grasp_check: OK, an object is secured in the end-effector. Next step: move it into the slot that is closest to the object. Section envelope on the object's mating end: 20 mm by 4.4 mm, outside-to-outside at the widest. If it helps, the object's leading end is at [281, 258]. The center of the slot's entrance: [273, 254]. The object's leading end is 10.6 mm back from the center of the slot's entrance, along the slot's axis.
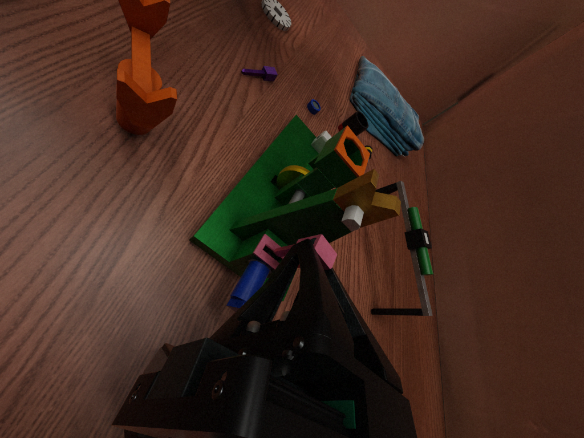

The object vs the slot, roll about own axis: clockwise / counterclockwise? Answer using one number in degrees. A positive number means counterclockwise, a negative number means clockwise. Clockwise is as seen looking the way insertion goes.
-6
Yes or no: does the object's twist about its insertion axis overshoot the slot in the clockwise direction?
Yes
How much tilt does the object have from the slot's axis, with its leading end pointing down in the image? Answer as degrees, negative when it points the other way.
-5
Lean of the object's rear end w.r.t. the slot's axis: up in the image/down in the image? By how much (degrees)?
5° down
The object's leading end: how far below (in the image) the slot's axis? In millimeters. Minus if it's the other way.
+5.1
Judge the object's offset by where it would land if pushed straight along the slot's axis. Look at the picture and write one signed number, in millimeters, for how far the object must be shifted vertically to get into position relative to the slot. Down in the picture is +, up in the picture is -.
-5.1 mm
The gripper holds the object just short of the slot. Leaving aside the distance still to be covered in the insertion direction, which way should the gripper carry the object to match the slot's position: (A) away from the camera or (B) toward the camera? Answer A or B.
A
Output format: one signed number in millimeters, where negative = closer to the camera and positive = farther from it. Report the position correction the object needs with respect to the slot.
1.9
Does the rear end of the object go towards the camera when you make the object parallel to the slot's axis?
Yes
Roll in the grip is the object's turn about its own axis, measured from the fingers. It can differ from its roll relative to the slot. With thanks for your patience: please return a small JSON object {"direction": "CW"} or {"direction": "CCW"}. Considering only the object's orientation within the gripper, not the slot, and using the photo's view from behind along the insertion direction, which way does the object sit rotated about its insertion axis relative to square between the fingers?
{"direction": "CW"}
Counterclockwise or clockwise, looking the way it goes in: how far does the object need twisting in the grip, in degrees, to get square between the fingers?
counterclockwise, 7 degrees
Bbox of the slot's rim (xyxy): [263, 244, 284, 264]
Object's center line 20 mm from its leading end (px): [299, 256]
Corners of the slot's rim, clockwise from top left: [266, 244], [284, 258], [281, 264], [263, 249]
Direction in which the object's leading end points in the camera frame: [-0.69, 0.23, 0.69]
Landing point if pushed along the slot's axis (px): [273, 261]
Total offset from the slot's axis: 5.5 mm
